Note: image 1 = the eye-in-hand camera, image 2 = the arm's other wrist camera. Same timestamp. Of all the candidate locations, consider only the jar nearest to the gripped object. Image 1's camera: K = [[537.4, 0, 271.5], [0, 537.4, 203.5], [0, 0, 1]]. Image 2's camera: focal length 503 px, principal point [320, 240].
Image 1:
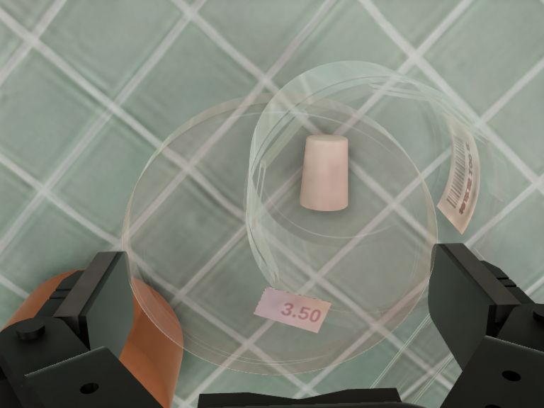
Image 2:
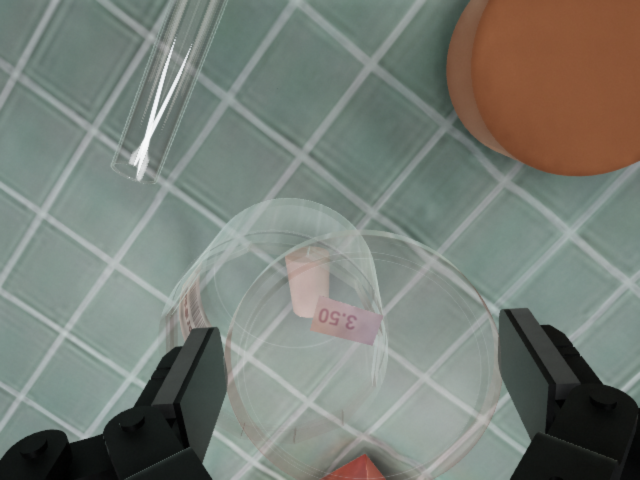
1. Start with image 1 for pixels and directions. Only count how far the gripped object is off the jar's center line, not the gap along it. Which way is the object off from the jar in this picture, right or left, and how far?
Left, 28.8 mm
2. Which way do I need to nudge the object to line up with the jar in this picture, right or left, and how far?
Right, 28.8 mm
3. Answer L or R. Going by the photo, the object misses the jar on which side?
L
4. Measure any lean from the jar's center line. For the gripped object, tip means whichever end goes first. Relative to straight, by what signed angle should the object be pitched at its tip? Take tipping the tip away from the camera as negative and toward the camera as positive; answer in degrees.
-6.0°
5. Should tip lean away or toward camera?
away
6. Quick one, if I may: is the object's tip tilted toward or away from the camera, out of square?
Toward
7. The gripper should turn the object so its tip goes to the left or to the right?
So the tip goes to the left.
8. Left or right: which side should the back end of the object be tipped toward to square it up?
Right
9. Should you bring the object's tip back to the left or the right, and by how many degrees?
The left, 1.7°
